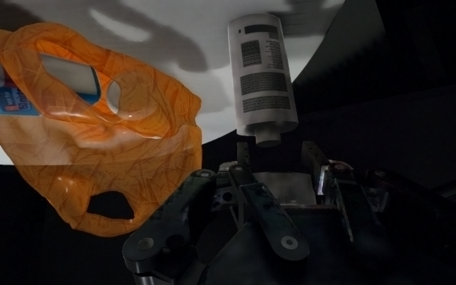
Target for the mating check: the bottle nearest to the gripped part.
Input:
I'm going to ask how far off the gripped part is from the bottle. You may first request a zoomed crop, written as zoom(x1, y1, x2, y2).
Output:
zoom(240, 130, 340, 230)
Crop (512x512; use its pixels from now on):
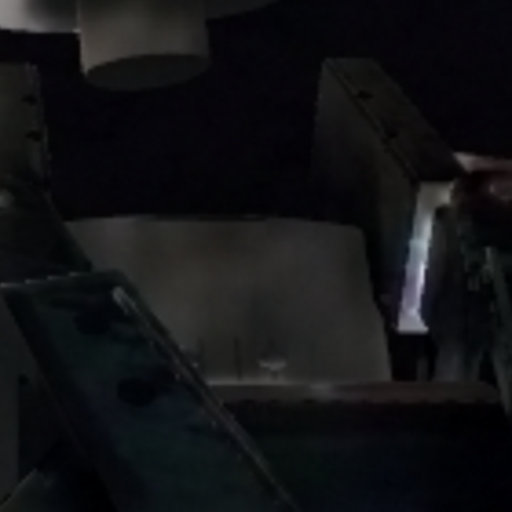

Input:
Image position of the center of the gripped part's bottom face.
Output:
[190, 246]

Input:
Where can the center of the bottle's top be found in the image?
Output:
[147, 72]

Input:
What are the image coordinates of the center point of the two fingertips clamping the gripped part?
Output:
[171, 119]

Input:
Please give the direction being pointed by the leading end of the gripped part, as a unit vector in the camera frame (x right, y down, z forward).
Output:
[0.02, -0.91, 0.42]

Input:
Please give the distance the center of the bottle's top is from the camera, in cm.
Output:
16.7 cm

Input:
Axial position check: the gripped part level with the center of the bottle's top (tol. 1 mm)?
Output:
no

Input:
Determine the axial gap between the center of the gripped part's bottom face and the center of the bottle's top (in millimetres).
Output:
25.3 mm

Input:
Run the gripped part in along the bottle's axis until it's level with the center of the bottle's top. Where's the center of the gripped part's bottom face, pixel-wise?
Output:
[166, 70]

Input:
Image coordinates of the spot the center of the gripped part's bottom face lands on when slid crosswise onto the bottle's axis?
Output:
[170, 247]

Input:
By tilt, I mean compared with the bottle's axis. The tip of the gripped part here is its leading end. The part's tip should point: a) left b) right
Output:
a

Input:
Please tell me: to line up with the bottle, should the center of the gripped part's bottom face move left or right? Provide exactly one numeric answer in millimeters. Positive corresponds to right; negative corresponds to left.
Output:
-2.6

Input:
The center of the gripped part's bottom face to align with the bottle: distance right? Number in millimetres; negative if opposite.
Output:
-2.6

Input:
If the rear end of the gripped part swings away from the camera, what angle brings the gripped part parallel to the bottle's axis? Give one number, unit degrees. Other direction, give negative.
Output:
9
